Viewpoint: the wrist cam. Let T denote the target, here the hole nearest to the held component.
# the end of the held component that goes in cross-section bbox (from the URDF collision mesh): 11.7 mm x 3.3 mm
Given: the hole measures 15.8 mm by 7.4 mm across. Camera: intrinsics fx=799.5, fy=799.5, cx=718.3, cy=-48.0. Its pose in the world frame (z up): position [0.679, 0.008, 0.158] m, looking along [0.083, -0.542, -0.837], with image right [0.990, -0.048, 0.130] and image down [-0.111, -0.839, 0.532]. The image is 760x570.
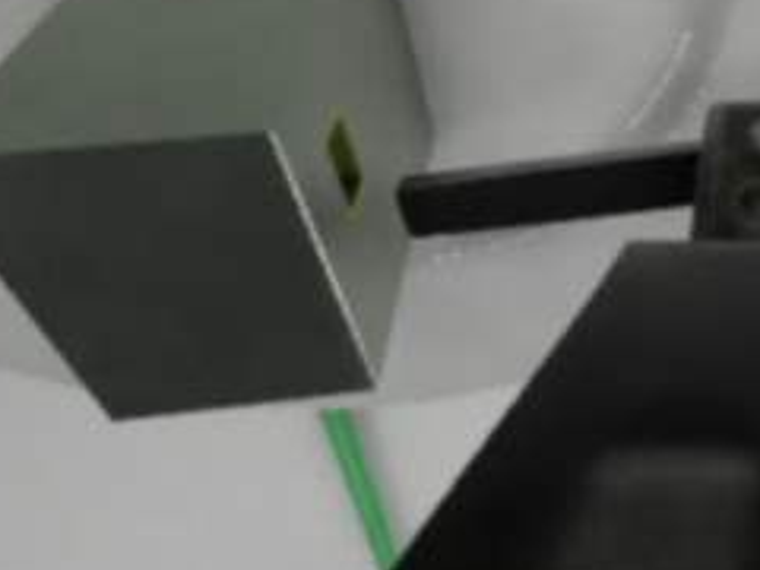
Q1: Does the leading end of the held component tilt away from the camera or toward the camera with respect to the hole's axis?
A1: Away
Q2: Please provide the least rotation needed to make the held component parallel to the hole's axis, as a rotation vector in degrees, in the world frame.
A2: [0, 4, -6]
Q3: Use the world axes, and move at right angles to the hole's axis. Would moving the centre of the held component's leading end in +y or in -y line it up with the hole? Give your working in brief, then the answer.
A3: Move down in the image ≈ -8.2 mm, along [-0.04, -0.68, 0.73]
Move away from the camera ≈ -5.4 mm, along [-0.04, -0.73, -0.68]
y: -8.2 × -0.68 + -5.4 × -0.73 = 9.5 mm
So: +y
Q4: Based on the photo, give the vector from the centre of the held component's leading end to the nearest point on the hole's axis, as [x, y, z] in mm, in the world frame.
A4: [0.5, 9.5, -2.3]
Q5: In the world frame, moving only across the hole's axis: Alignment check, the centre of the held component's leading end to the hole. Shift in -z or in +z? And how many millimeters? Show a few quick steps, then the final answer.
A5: Move down in the image ≈ -8.2 mm, along [-0.04, -0.68, 0.73]
Move away from the camera ≈ -5.4 mm, along [-0.04, -0.73, -0.68]
z: -8.2 × 0.73 + -5.4 × -0.68 = -2.3 mm
So: -z, 2.3 mm
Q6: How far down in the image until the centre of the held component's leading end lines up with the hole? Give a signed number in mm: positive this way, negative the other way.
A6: -8.2
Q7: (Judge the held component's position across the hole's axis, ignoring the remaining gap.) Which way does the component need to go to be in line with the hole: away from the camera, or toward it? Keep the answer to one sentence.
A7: It needs to go toward the camera.
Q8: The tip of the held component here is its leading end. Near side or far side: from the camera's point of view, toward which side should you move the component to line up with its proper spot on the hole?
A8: Near side
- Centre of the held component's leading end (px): (403, 208)
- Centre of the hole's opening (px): (345, 162)
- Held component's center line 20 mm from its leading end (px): (521, 193)
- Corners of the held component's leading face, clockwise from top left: (397, 176), (415, 227), (409, 240), (391, 188)
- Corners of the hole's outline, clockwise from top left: (339, 112), (361, 178), (351, 212), (326, 145)
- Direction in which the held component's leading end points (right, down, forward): [-0.99, 0.12, 0.00]
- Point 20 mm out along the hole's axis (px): (470, 151)
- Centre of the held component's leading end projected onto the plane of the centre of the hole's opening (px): (355, 213)
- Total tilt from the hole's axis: 7°
